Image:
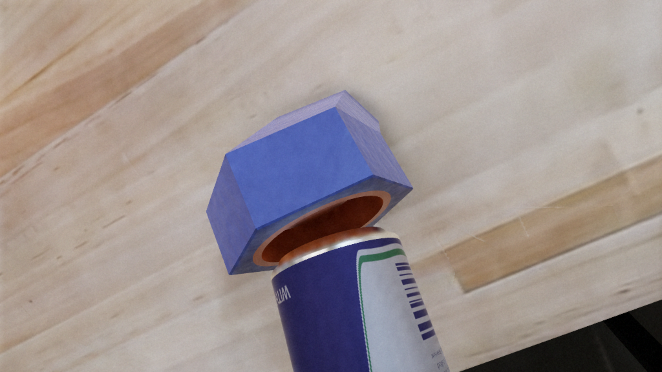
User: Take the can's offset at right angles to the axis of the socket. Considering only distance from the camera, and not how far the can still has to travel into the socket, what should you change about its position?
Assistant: Move it farther from the camera

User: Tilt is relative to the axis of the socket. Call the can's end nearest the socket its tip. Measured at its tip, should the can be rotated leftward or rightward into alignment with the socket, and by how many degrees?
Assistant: Leftward, 8°

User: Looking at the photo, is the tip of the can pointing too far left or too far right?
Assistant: It's pointing too far right.

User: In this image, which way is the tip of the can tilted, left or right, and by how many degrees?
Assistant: Right, 8 degrees
